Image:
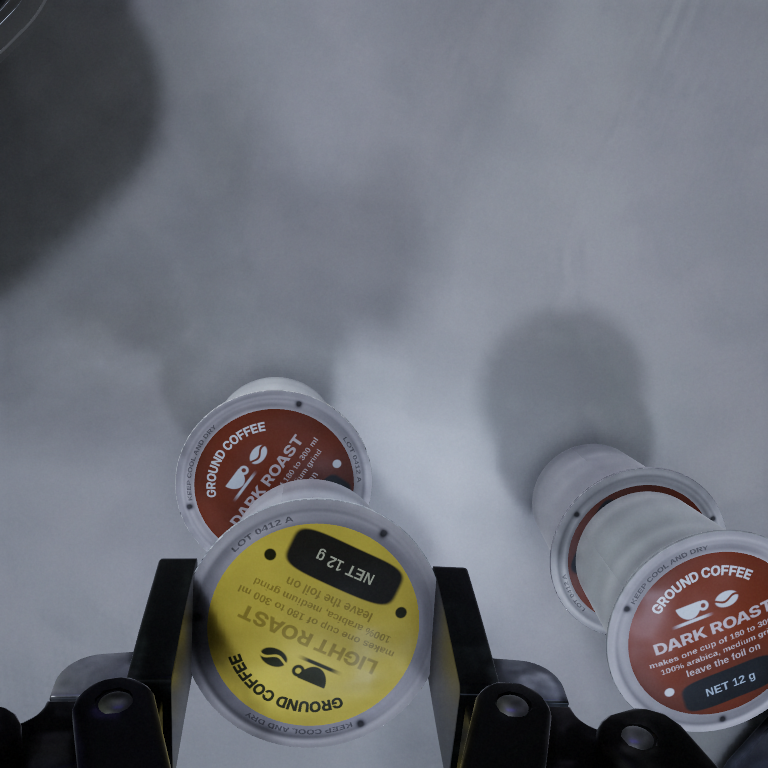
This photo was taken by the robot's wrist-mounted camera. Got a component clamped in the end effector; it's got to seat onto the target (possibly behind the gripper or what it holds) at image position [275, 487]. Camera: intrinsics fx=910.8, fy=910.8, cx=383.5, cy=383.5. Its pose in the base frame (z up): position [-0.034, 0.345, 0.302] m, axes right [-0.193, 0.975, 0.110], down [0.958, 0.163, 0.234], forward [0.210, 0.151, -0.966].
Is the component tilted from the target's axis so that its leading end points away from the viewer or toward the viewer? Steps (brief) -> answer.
Leading end at (309, 552)
30 mm back along its center line: (312, 597)
If it were straight, that would be at (313, 611)
The difference has a component of 13.4 px toward the viewer
At about 4.37 px/mm, that's 13.4 / 4.37 = 3.1 mm
Its rear end leans asin(3.1 / 30) = 6° that way, so its leading end points away from the viewer
=> Away
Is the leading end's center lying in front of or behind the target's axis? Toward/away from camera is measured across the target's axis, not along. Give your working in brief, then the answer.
Leading end at (309, 552), target at (275, 487)
Gap along the axis ≈ 17.2 mm
Pushed straight on, it lands at (307, 525)
Its miss has a component of 39.0 px away from the viewer
Scale that way ≈ 3.64 px/mm
Offset = 39.0 / 3.64 = 10.7 mm
=> Behind
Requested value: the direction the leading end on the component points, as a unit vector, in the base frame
[0.10, 0.03, -0.99]
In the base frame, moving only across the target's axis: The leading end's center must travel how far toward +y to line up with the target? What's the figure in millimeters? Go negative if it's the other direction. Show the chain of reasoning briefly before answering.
Move to the right ≈ -7.8 mm, along [-0.20, 0.98, 0.00]
Move away from the viewer ≈ -10.7 mm, along [0.98, 0.20, 0.00]
y: -7.8 × 0.98 + -10.7 × 0.2 = -9.8 mm
=> -9.8
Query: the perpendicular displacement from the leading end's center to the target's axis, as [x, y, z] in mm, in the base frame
[-8.9, -9.8, 0.0]
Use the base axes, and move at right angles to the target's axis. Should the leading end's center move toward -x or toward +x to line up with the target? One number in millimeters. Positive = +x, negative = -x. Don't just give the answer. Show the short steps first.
Move to the right ≈ -7.8 mm, along [-0.20, 0.98, 0.00]
Move away from the viewer ≈ -10.7 mm, along [0.98, 0.20, 0.00]
x: -7.8 × -0.2 + -10.7 × 0.98 = -8.9 mm
=> -8.9
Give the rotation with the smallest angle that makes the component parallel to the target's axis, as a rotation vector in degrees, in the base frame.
[-1, 6, 0]
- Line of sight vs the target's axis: 20°
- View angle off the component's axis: 18°
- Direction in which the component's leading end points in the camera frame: [-0.10, -0.13, 0.99]
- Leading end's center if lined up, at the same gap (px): (275, 512)
